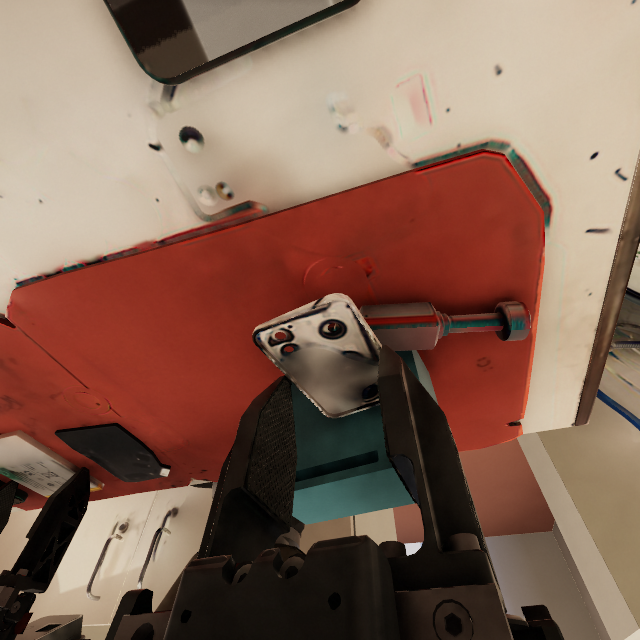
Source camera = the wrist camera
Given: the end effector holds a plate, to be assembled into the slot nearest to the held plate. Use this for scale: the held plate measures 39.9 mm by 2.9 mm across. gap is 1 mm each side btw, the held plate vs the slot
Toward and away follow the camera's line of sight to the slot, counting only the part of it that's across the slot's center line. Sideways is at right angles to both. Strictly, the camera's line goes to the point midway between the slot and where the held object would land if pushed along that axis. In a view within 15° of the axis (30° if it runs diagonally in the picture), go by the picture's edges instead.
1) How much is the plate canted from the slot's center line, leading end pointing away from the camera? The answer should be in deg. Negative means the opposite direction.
2

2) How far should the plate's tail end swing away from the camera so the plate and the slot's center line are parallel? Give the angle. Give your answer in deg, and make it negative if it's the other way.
2

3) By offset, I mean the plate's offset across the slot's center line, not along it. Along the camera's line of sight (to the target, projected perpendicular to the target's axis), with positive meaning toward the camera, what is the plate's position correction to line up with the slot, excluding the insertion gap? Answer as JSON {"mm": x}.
{"mm": 7}

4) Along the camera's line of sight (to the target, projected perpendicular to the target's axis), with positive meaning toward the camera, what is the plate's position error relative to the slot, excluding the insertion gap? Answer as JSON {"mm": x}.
{"mm": -7}
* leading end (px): (369, 406)
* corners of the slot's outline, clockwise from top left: (290, 472), (377, 449), (378, 461), (289, 483)
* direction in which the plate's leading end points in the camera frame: [0.49, 0.66, 0.57]
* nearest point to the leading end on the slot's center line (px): (330, 465)
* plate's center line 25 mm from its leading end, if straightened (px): (343, 373)
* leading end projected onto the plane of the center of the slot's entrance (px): (370, 408)
